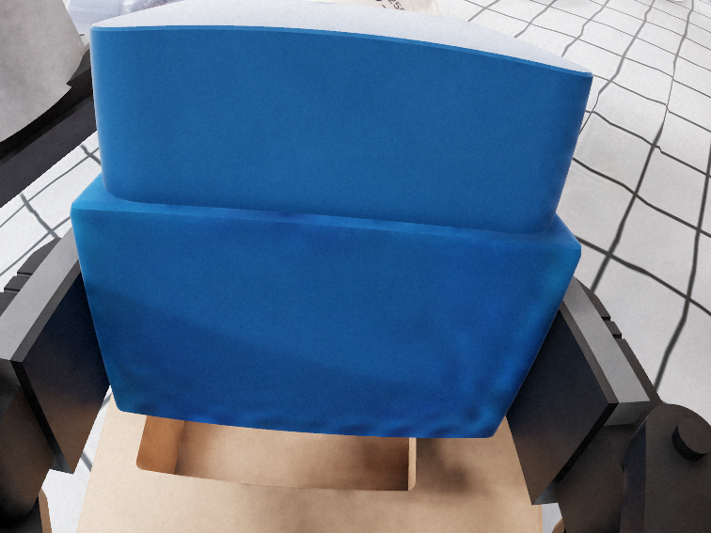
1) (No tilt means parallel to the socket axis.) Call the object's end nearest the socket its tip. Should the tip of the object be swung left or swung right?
It should be swung right.
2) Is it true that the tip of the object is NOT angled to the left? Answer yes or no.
no
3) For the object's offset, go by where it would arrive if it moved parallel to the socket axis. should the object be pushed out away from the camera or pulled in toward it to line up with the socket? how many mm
pushed out away from the camera, 4 mm
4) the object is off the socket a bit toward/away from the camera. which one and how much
toward, 4 mm
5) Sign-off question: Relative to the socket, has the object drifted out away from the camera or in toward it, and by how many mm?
In toward the camera, 4 mm
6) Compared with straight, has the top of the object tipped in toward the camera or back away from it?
It has tipped 14.7 degrees back away from the camera.
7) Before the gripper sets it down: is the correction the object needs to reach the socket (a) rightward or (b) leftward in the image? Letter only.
b
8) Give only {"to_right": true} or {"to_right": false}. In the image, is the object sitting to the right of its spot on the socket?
{"to_right": true}
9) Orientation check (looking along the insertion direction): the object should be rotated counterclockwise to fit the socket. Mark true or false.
False
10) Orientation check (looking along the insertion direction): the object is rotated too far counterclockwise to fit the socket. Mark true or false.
True
